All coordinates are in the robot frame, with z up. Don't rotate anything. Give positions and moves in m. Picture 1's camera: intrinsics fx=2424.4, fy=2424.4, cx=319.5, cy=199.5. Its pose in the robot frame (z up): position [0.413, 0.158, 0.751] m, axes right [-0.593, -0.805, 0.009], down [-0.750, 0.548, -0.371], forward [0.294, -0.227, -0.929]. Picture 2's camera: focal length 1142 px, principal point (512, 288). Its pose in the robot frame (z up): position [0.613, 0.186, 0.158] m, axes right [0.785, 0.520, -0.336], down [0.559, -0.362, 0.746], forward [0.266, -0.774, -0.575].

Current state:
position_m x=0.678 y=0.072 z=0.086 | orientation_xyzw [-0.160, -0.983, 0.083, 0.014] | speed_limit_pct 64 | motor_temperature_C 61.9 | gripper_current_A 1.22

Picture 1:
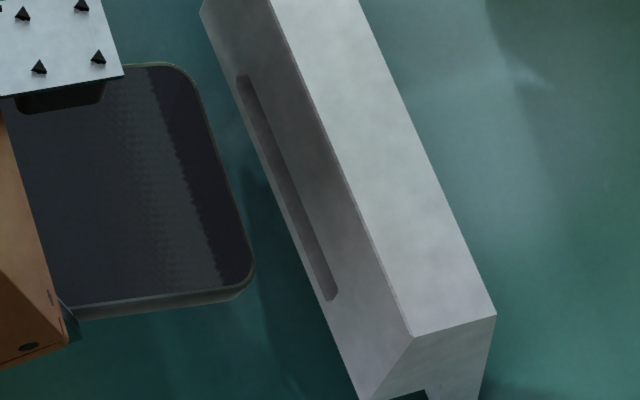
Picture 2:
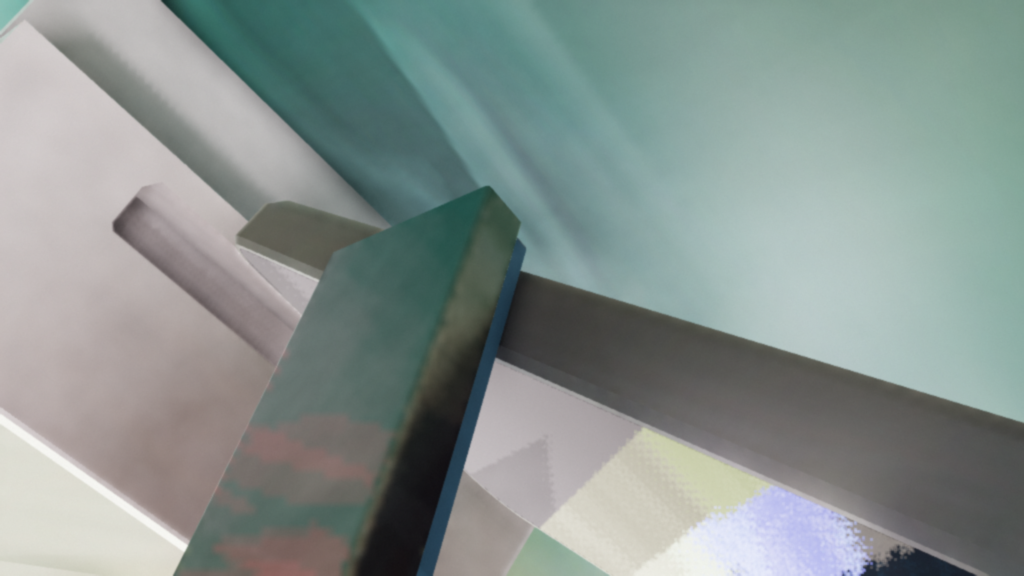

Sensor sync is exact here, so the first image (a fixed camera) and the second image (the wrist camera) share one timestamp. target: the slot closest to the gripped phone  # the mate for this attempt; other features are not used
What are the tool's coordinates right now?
x=0.678 y=0.072 z=0.086
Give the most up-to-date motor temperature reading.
61.9 C
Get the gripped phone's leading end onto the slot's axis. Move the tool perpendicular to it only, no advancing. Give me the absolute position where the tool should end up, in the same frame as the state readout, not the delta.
x=0.669 y=0.073 z=0.090
